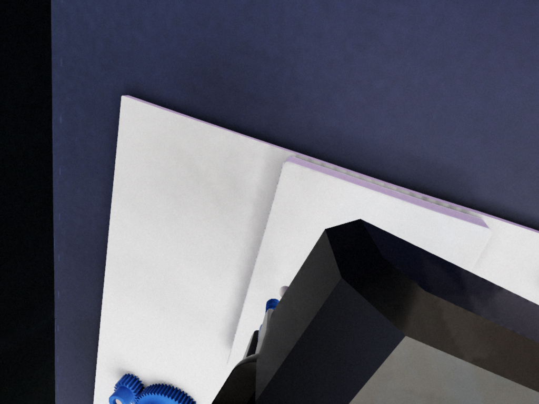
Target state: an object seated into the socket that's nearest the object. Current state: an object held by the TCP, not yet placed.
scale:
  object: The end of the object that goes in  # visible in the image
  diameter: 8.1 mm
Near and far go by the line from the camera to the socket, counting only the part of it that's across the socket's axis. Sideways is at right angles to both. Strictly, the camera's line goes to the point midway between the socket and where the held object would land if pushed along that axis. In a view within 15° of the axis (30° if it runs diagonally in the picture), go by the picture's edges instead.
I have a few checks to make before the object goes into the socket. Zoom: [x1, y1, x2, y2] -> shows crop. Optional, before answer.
[220, 240, 320, 340]
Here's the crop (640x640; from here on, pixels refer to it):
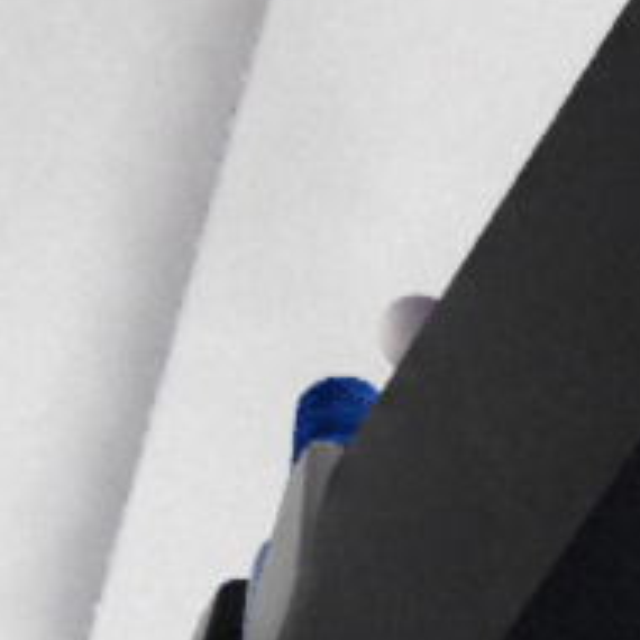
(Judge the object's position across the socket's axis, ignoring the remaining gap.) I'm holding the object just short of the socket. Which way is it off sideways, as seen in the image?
Left.
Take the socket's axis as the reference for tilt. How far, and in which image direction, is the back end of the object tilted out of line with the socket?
14° to the right
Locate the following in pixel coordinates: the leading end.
(341, 410)
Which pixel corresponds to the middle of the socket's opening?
(424, 339)
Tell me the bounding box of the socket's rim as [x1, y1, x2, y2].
[377, 296, 471, 382]
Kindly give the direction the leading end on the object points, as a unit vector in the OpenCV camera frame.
[0.06, -0.37, 0.93]
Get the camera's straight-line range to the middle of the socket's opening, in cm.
21.2 cm
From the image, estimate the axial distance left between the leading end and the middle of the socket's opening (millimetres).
14 mm
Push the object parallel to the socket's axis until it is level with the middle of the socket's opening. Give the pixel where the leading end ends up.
(382, 326)
